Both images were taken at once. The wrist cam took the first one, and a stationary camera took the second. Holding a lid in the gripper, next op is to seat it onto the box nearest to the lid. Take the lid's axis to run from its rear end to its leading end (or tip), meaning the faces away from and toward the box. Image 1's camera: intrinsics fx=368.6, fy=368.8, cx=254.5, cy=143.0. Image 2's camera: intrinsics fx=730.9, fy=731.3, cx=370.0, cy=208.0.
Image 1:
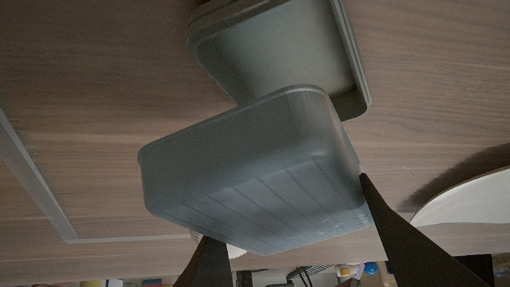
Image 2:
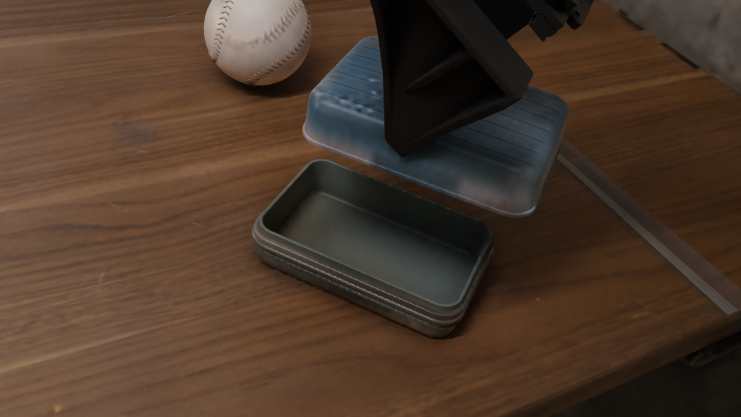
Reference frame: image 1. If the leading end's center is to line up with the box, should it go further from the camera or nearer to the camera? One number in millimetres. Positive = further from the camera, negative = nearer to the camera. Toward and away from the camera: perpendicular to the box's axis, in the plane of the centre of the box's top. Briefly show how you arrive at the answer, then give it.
Image 1: leading end at (273, 173), box at (293, 85)
Image 2: leading end at (434, 136), box at (378, 225)
Let g be the gap along the axis, d the offset away from image 1's camera, and s the offset to the right in image 1
s ≈ -18.5 mm
In image 1 it looks 38.4 mm out along the axis: 0.79 g + 0.61 d + 0.03 s = 38.4
In image 2 it looks 17.9 mm across the axis (right is positive): -0.87 d - 0.5 s = 17.9
Solving: g = 57.0 mm, d = -9.9 mm
Answer: 9.9

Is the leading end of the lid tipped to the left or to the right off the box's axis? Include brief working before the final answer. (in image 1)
Leading end at (273, 173)
20 mm back along its center line: (282, 212)
If it were straight, that would be at (279, 212)
The difference has a component of 2.4 px to the right
At about 2.2 px/mm, that's 2.4 / 2.2 = 1.1 mm
Its rear end leans asin(1.1 / 20) = 3° that way, so its leading end points to the left
Answer: Left

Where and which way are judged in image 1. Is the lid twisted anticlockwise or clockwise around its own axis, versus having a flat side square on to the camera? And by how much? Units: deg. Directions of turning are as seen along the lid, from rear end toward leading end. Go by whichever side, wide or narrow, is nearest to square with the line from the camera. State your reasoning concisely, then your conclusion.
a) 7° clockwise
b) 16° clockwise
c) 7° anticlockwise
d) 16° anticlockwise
Across its leading end, its midline runs from (204, 197) to (352, 145)
Square to the camera, that would run from (195, 189) to (353, 155)
So it's rolled about 16° anticlockwise
Answer: d

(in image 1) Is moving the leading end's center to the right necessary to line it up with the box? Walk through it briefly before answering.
Leading end at (273, 173), box at (293, 85)
Gap along the axis ≈ 56.9 mm
Pushed straight on, it lands at (259, 81)
Its miss has a component of 32.8 px to the left
Scale that way ≈ 1.77 px/mm
Offset = 32.8 / 1.77 = 18.5 mm
Answer: Yes

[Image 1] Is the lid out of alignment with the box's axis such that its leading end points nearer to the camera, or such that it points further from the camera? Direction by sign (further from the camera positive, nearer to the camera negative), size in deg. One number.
-1

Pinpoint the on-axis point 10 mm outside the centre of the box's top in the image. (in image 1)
(296, 99)

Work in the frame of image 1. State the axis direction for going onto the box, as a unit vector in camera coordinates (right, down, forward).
[-0.11, -0.86, 0.50]

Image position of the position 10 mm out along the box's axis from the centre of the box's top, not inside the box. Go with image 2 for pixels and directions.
(381, 212)

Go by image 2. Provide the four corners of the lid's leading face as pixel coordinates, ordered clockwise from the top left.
(359, 64), (566, 134), (528, 225), (292, 137)

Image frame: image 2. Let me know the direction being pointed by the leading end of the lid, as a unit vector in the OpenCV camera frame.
[-0.11, 0.73, 0.68]

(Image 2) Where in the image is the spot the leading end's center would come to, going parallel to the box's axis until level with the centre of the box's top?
(413, 219)

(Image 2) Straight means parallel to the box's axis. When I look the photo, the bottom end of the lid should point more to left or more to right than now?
left

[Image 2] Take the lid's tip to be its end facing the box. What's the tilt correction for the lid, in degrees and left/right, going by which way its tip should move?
2° left

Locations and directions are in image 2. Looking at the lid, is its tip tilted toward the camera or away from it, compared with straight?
away

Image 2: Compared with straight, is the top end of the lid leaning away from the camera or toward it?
Toward
